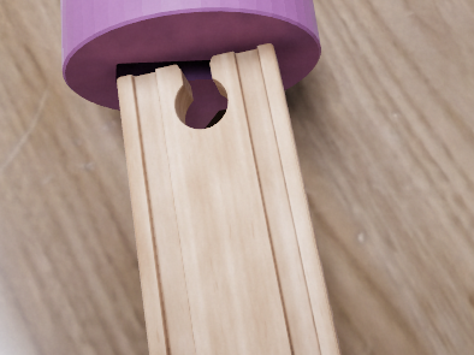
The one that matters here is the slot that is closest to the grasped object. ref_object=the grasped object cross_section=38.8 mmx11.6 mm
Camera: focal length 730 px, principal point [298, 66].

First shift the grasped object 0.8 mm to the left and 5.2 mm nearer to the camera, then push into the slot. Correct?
Not yet. That move goes the wrong way. Swing the grasped object's tail end 4 degrees to the left, pivoting on its leading end. Turn it 18 degrees clockwise, as seen from its tail end. Move the grasped object 0.8 mm to the left and 5.2 mm further from the camera. Then guide it straight in.

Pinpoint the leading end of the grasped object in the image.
[198, 67]

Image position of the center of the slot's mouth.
[195, 70]

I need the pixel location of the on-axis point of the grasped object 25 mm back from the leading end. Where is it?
[215, 163]

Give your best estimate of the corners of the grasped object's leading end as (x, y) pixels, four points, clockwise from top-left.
[115, 76], [272, 40], [277, 59], [129, 93]

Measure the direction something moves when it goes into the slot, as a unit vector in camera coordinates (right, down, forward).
[-0.14, -0.91, 0.38]

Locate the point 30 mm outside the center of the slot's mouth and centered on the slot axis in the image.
[207, 185]

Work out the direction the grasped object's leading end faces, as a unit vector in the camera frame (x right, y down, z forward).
[-0.21, -0.89, 0.40]

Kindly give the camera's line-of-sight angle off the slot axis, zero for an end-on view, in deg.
67

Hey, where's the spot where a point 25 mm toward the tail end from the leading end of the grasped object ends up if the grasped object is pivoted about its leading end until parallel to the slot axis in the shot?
[208, 164]

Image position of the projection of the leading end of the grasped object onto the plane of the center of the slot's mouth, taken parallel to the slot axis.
[198, 62]
